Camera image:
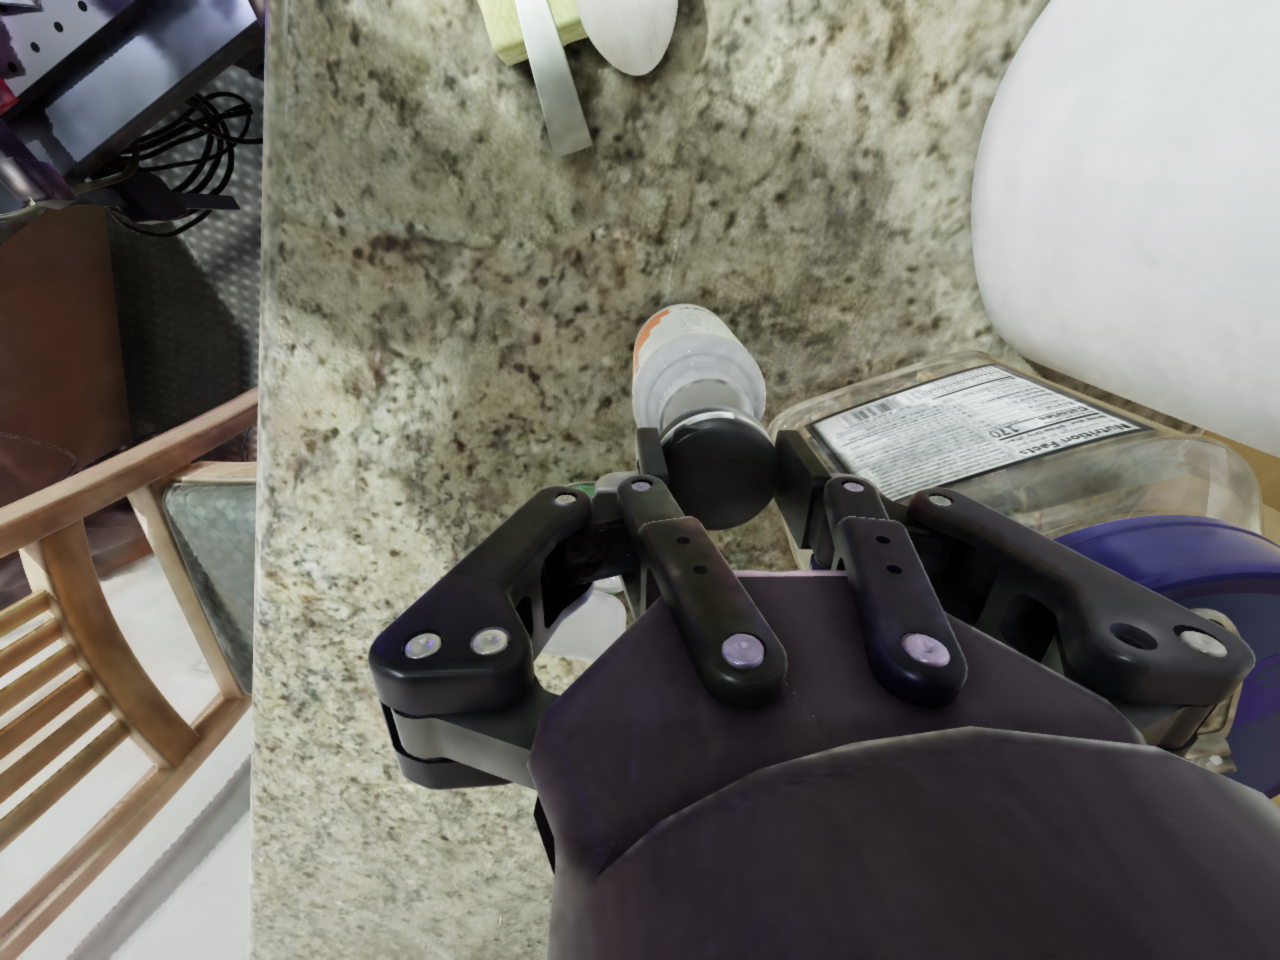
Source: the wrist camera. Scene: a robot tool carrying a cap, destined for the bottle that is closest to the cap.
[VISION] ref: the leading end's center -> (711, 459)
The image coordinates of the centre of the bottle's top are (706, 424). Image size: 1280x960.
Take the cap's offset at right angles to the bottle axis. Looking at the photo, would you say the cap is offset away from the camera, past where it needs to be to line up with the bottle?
Yes
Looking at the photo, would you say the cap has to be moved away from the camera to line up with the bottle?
No
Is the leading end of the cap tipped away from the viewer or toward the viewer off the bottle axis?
toward
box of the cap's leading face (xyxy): [652, 404, 771, 508]
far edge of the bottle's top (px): (719, 465)
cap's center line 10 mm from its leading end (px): (715, 474)
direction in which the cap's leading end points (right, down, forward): [-0.01, -0.52, 0.85]
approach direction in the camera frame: [-0.01, -0.45, 0.89]
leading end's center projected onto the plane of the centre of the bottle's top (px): (709, 453)
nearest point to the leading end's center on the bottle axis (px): (708, 430)
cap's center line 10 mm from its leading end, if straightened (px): (715, 472)
